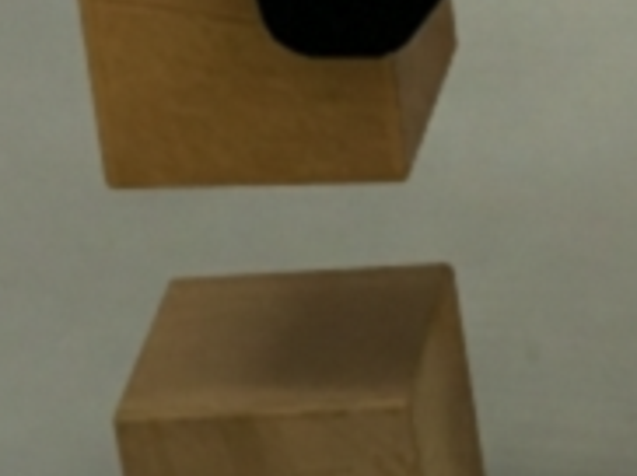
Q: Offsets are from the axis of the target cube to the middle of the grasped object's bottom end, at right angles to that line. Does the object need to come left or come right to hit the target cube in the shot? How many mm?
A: Left, 3.5 mm
